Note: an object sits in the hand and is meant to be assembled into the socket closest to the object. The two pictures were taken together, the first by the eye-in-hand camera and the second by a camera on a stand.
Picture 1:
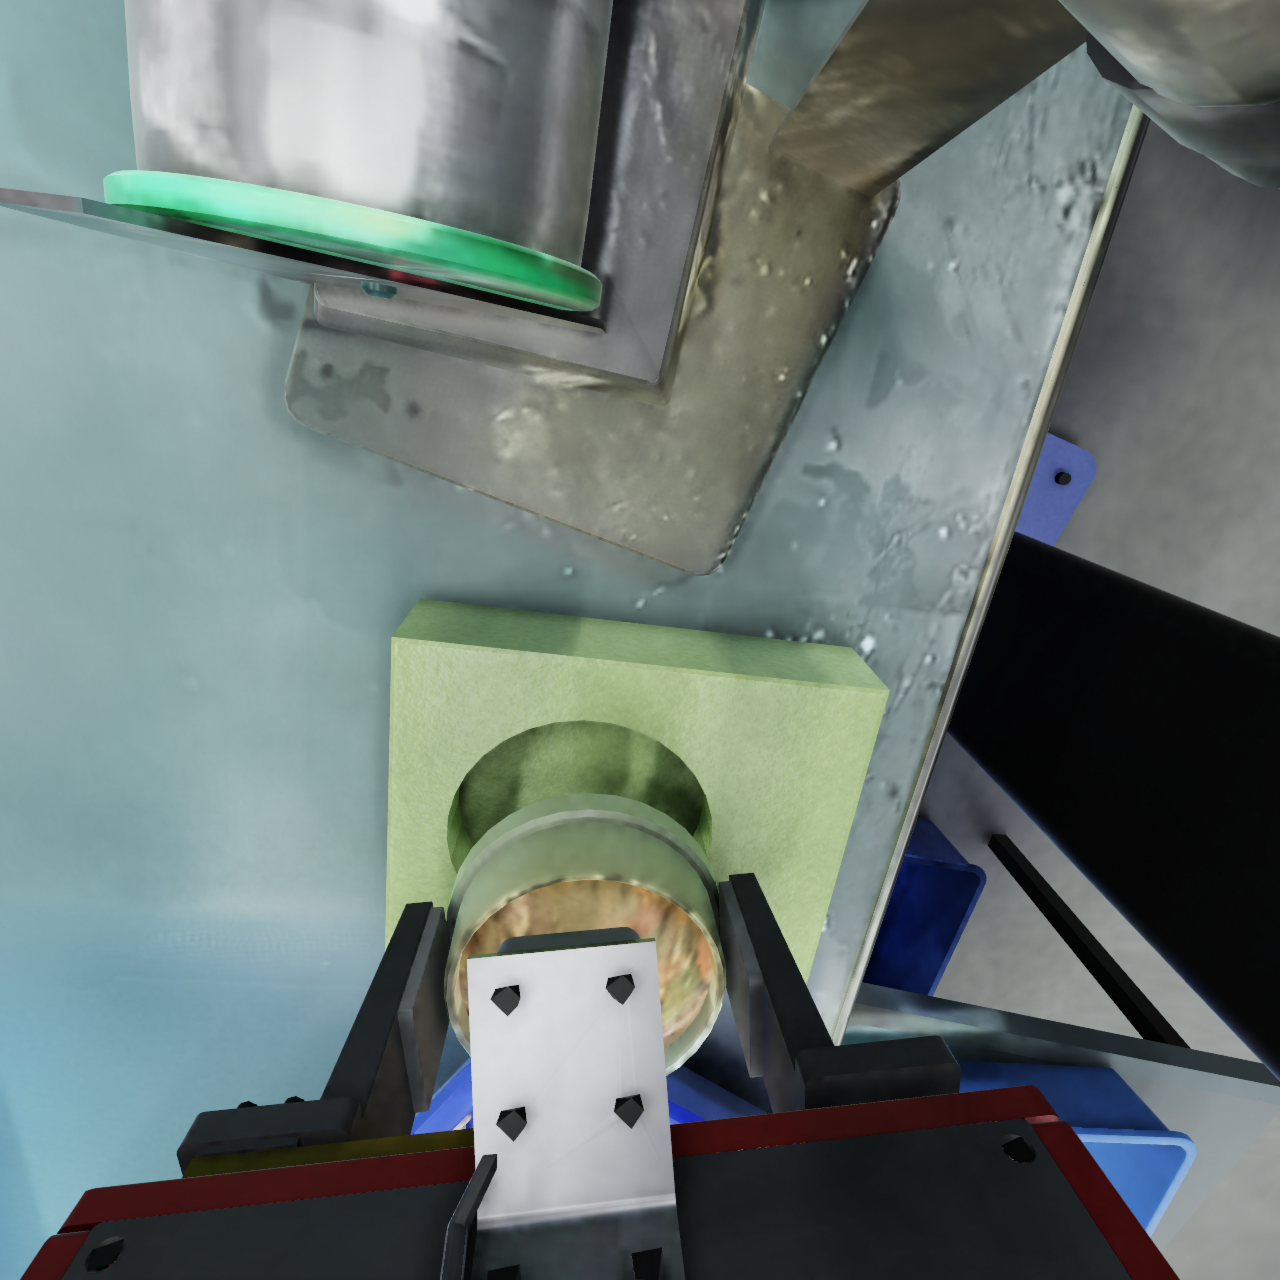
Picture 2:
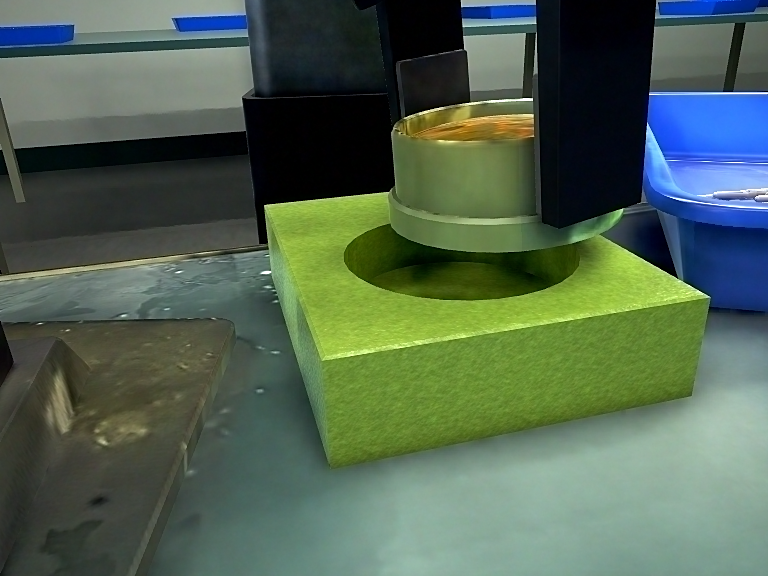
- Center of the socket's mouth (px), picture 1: (581, 838)
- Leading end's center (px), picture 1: (586, 909)
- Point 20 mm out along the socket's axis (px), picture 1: (579, 886)
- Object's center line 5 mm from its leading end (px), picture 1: (586, 921)
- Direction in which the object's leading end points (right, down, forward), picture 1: [-0.08, -0.30, 0.95]
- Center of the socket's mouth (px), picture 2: (459, 250)
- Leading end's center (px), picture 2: (502, 213)
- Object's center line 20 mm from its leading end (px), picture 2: (501, 153)
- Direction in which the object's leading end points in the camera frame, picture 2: [0.10, 0.91, 0.41]
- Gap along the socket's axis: 9.6 mm
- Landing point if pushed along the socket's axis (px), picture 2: (501, 241)
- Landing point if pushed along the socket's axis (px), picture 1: (586, 886)

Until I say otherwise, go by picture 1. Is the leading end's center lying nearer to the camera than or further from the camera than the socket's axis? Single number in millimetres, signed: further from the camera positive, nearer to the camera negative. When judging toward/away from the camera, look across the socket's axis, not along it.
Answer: +16.5

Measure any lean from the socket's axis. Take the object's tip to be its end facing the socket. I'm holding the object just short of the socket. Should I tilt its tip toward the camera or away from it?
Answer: Toward the camera.

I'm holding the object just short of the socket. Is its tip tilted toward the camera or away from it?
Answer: Away from the camera.

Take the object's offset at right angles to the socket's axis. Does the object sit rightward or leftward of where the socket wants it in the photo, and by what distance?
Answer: Rightward, 2.0 mm

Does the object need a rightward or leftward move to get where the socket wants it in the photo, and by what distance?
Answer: Leftward, 2.0 mm

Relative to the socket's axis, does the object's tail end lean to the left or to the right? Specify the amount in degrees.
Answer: Right, 1°
